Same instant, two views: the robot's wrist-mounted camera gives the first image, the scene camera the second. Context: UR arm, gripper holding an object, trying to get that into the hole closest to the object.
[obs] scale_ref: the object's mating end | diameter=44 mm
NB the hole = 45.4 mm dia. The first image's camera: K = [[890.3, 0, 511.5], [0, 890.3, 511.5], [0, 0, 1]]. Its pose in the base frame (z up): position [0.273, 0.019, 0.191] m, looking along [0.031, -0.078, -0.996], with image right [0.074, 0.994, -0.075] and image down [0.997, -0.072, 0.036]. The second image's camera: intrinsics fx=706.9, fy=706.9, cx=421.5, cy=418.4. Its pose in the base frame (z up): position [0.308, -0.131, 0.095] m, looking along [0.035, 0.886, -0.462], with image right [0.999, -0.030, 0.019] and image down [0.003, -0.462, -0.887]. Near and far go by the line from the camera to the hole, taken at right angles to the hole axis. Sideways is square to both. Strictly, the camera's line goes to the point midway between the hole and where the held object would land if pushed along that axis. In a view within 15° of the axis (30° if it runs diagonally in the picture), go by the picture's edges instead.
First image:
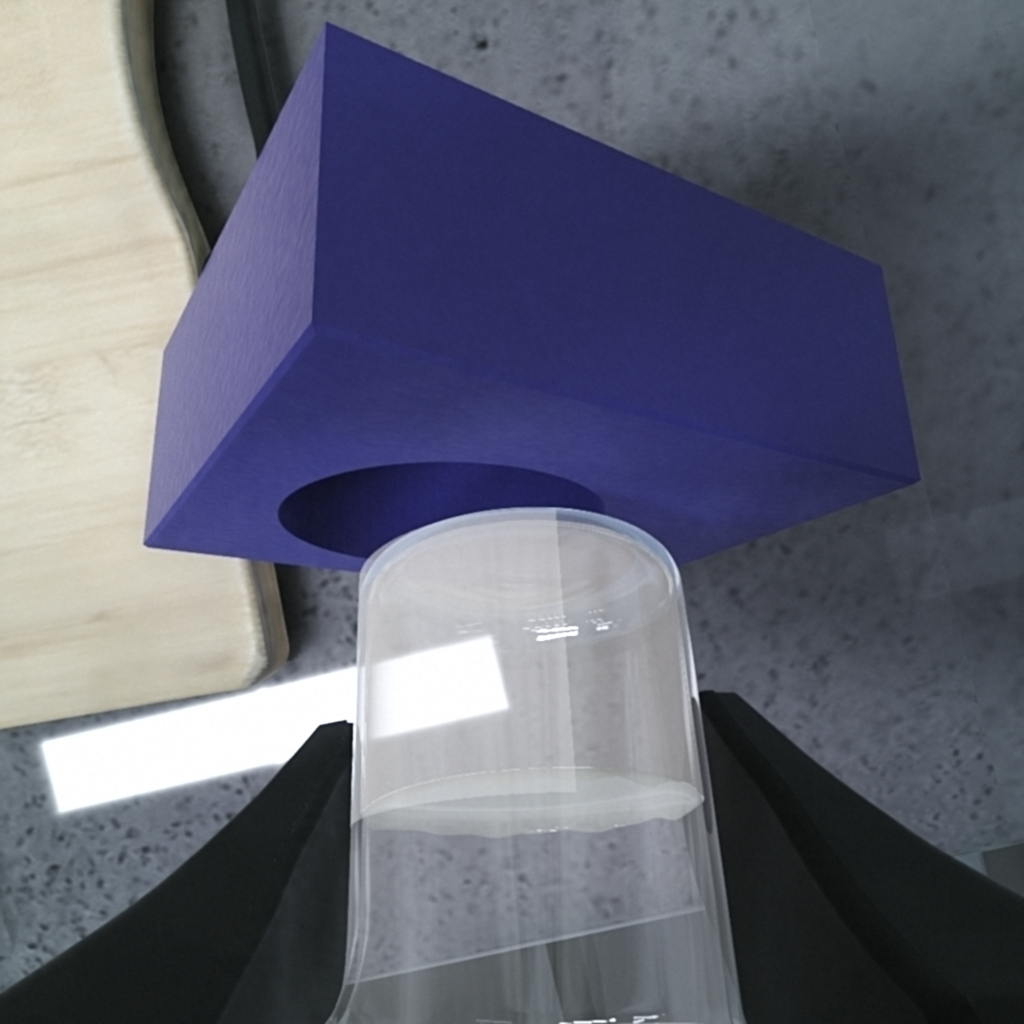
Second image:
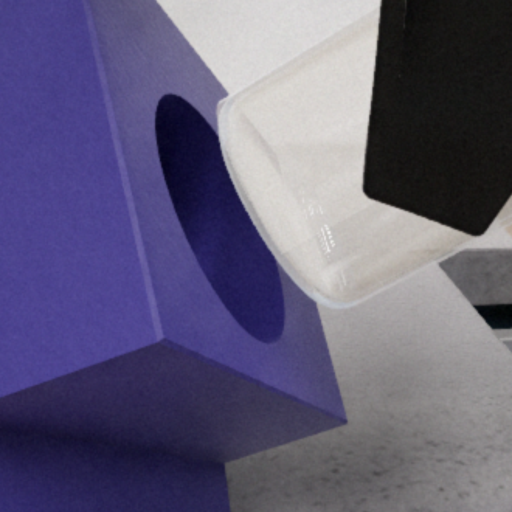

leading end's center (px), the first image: (519, 564)
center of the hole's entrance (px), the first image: (444, 521)
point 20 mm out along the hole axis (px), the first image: (445, 664)
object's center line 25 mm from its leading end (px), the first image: (529, 743)
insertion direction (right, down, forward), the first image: [-0.03, -0.95, 0.32]
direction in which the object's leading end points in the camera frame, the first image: [-0.04, -0.89, 0.45]
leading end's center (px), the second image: (275, 217)
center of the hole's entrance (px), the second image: (229, 224)
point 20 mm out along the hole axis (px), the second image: (331, 186)
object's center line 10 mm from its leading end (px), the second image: (319, 192)
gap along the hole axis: 5.9 mm
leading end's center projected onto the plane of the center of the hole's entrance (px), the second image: (247, 227)
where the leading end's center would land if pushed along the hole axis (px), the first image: (518, 524)
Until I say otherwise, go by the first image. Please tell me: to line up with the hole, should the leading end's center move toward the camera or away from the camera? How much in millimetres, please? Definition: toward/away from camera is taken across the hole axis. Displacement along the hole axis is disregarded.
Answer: 1.8 mm toward
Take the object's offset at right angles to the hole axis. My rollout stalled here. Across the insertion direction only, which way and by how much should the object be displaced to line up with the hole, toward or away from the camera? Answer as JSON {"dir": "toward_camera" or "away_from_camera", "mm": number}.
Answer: {"dir": "toward_camera", "mm": 1.8}
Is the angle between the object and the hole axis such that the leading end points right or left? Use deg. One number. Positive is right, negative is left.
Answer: -0.7
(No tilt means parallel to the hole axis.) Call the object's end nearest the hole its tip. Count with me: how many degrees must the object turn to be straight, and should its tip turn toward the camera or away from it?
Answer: 8.3 degrees, toward the camera.
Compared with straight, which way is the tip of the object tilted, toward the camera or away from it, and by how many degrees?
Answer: Away from the camera, 8.3°
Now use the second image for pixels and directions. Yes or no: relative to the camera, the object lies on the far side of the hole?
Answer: Yes
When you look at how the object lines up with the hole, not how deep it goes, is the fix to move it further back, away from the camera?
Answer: No
